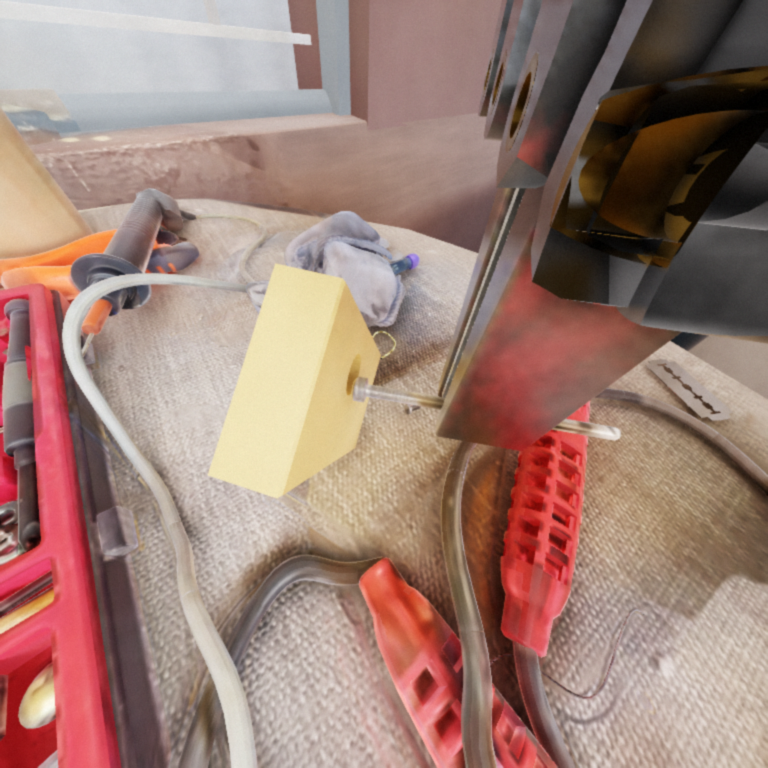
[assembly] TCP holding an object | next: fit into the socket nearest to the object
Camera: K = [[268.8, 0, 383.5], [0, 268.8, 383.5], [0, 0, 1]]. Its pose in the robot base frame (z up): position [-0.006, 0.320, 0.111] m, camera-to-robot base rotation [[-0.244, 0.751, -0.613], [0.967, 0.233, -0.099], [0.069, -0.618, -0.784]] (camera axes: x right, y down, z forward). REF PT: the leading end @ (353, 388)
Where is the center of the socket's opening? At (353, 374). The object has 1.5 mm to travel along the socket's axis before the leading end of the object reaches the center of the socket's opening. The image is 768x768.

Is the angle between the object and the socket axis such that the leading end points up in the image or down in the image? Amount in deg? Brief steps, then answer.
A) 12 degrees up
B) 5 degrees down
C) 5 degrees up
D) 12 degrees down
Leading end at (353, 388)
50 mm back along its center line: (529, 419)
If it were straight, that would be at (530, 436)
The difference has a component of 16.0 px up in the image
At about 3.68 px/mm, that's 16.0 / 3.68 = 4.3 mm
Its back end leans asin(4.3 / 50) = 5° that way, so its leading end points down in the image
So: B
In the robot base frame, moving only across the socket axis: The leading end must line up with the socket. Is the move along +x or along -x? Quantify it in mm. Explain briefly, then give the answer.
Move down in the image ≈ -3.9 mm, along [0.80, -0.02, -0.60]
Move farther from the camera ≈ 2.8 mm, along [-0.60, 0.02, -0.80]
x: -3.9 × 0.8 + 2.8 × -0.6 = -4.8 mm
So: -x, 4.8 mm
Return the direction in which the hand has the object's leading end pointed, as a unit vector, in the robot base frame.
[0.08, -1.00, -0.01]
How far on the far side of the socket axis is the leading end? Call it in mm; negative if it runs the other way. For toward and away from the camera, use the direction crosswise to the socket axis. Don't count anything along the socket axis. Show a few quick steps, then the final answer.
Leading end at (353, 388), socket at (353, 374)
Gap along the axis ≈ 1.5 mm
Pushed straight in, it lands at (348, 386)
Its miss has a component of 2.2 px closer to the camera
Scale that way ≈ 0.8 px/mm
Offset = 2.2 / 0.8 = 2.8 mm
So: -2.8
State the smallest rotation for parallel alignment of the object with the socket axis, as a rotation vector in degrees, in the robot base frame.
[0, 0, -6]
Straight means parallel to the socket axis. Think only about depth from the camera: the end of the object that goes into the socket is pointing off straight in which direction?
Toward the camera
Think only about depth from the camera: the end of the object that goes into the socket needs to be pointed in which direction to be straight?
Away from the camera
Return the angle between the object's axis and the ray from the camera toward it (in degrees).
80 degrees
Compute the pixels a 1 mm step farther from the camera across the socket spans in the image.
0.8
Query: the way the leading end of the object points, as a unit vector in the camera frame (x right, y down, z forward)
[-0.98, -0.17, 0.06]
